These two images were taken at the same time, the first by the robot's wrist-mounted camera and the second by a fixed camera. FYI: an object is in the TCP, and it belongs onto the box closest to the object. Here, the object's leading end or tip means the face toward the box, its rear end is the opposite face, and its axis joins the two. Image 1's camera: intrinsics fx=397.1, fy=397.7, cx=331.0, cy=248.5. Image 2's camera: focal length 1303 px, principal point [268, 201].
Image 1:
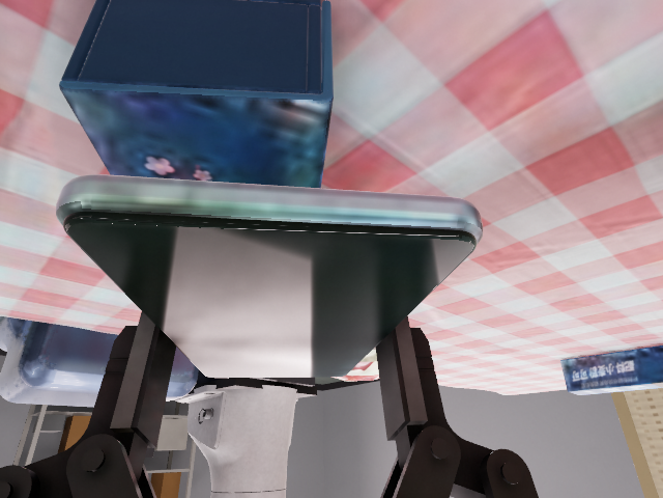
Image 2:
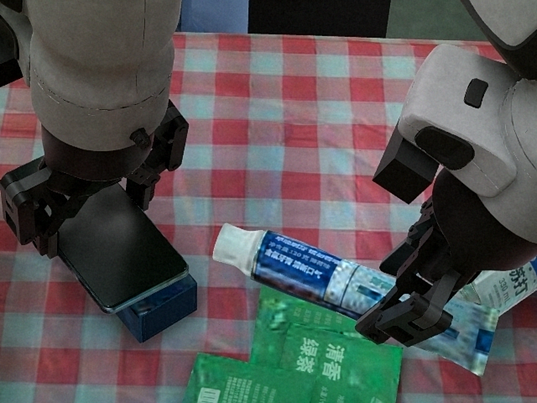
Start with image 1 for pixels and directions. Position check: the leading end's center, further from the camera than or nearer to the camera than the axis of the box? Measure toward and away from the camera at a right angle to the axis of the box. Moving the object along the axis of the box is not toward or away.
Nearer
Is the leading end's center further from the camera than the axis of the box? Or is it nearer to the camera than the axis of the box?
Nearer
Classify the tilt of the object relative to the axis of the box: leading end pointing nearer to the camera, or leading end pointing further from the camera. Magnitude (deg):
Nearer, 1 deg
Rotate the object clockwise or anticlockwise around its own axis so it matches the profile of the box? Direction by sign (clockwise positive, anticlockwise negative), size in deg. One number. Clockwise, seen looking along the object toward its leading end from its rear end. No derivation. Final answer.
-1
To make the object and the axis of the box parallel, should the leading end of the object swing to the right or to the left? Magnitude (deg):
0 deg
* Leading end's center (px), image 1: [279, 317]
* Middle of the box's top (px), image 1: [234, 266]
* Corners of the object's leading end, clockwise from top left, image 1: [48, 165], [498, 191], [346, 361], [205, 361]
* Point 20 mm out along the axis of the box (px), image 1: [229, 318]
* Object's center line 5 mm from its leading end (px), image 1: [279, 332]
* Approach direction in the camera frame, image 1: [-0.02, -0.89, 0.46]
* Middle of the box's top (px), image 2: [112, 231]
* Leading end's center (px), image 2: [93, 226]
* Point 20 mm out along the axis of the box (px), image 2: [111, 214]
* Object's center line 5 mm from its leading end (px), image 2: [93, 222]
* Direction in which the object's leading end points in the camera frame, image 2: [-0.02, 0.66, 0.75]
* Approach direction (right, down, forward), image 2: [-0.04, 0.65, 0.76]
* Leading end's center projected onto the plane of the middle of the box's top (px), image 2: [95, 243]
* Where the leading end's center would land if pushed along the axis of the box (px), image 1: [281, 263]
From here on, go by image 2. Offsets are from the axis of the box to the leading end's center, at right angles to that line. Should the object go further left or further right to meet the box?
right
